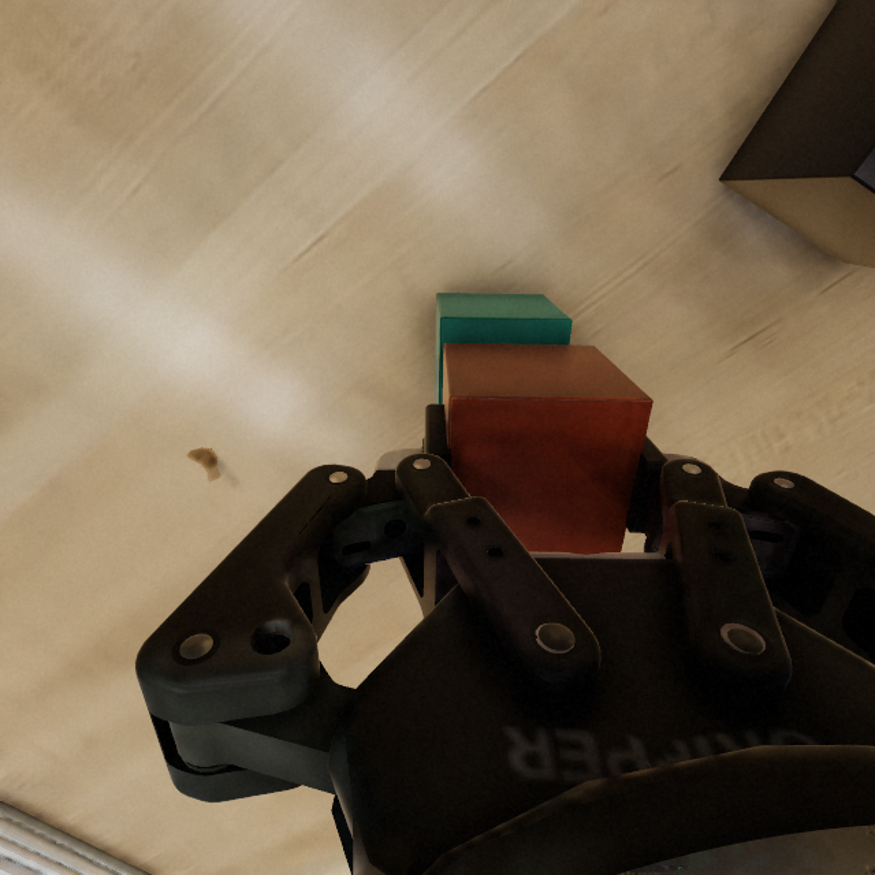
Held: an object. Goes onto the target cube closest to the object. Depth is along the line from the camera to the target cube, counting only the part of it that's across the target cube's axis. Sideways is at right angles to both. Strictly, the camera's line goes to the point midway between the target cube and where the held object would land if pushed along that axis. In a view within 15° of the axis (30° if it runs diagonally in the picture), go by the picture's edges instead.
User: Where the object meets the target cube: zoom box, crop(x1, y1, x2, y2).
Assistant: crop(370, 300, 650, 580)
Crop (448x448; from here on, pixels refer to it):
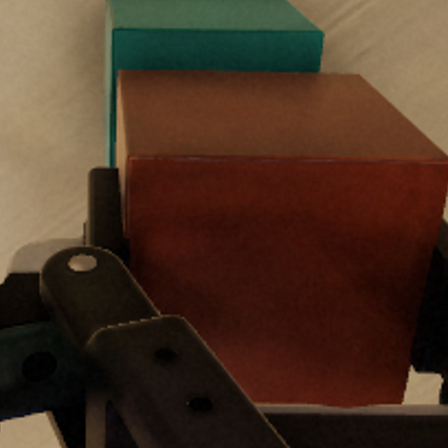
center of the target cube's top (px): (212, 131)
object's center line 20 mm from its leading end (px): (244, 222)
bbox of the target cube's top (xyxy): [107, 27, 328, 224]
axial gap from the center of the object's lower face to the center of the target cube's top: 5.8 mm
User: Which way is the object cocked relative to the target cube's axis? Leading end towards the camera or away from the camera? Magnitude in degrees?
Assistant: 0 degrees
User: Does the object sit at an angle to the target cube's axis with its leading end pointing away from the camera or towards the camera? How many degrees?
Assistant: 0 degrees
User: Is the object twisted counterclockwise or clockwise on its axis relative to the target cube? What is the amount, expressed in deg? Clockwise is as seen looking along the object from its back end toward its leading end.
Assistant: 0 degrees
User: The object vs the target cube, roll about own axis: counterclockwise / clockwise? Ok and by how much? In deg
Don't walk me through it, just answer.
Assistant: 0 degrees
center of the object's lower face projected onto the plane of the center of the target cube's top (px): (225, 172)
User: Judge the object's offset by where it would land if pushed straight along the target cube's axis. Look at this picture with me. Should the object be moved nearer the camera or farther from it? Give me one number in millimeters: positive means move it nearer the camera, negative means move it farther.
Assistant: +10.3 mm
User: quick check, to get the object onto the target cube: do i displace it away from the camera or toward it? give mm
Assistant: toward the camera, 10.3 mm
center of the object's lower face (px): (229, 182)
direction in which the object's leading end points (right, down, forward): [-0.01, -0.43, 0.90]
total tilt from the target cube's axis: 1 degree
